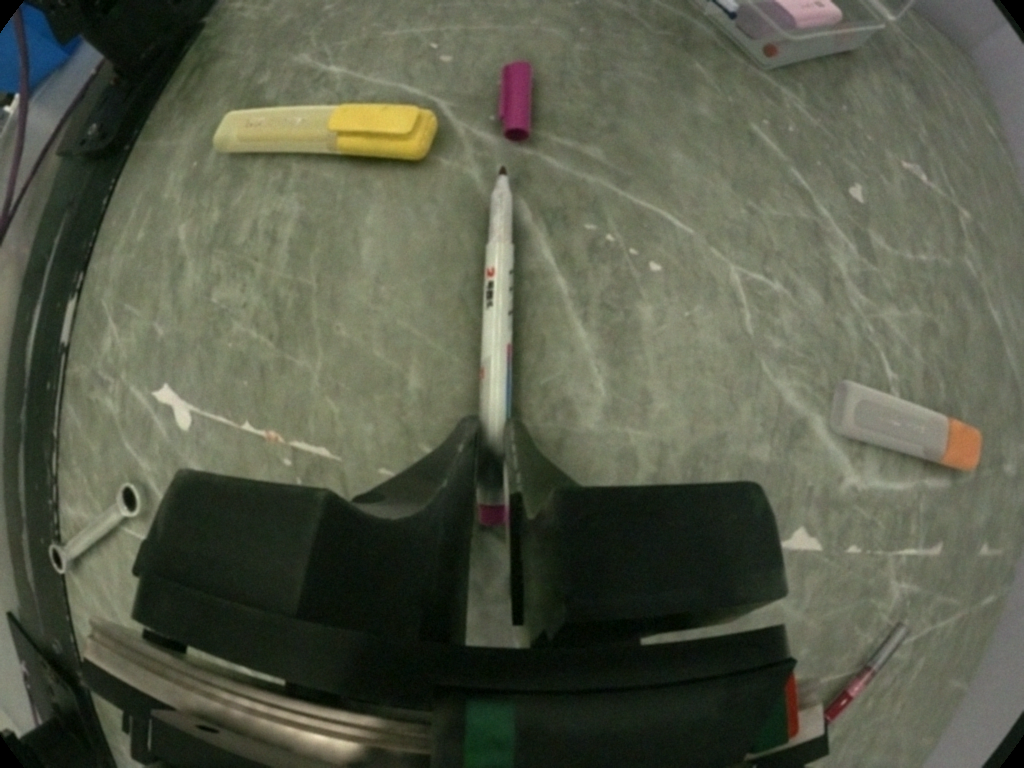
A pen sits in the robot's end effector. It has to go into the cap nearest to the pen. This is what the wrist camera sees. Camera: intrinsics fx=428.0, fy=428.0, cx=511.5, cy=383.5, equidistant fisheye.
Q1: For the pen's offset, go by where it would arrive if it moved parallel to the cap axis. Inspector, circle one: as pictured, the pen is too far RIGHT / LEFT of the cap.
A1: Left

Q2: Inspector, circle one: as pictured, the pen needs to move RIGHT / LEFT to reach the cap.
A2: Right

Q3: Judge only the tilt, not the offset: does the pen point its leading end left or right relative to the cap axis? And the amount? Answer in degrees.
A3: Left, 0.2°

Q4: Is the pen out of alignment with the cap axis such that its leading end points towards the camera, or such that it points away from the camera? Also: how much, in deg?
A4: Away, 0.7°

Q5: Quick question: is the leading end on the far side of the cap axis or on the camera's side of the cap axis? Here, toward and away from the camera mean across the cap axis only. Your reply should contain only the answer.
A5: Camera's side
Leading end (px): (503, 165)
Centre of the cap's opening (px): (516, 134)
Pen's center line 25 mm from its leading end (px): (500, 220)
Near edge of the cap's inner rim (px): (516, 128)
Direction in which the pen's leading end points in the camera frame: [0.03, -1.00, 0.06]
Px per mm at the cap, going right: 2.4
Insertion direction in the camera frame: [0.03, -1.00, 0.05]
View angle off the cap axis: 54.0°
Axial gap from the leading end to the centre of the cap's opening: 17.2 mm
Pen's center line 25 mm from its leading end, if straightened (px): (500, 221)
